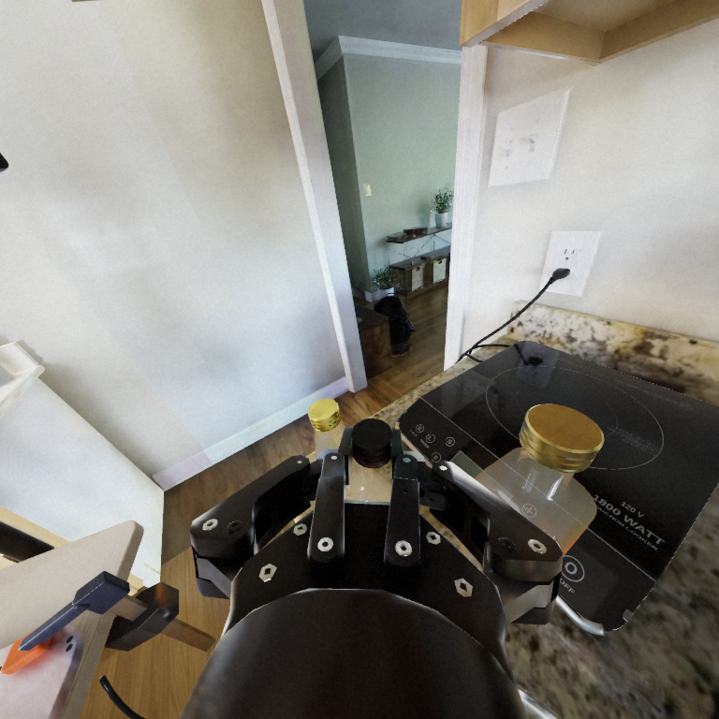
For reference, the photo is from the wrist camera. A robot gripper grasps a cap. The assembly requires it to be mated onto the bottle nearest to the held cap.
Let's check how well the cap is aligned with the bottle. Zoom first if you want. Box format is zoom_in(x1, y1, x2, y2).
zoom_in(310, 390, 440, 520)
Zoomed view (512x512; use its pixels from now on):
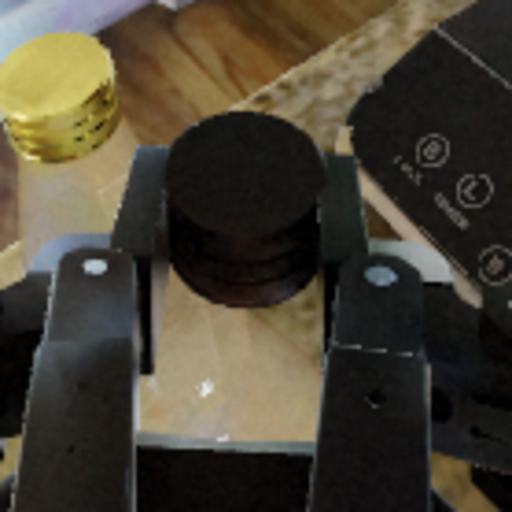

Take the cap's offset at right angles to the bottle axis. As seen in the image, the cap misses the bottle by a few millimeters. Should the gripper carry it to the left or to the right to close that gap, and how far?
To the left, 15 mm

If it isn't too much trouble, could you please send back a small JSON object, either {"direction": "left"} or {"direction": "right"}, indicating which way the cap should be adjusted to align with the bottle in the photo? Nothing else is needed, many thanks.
{"direction": "left"}

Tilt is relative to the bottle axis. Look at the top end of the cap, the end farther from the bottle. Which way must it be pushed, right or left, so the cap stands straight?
Left

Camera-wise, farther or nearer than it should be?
Nearer
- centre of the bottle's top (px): (182, 310)
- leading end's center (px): (245, 236)
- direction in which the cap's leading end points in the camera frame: [0.04, 0.84, 0.53]
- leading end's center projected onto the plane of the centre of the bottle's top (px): (259, 313)
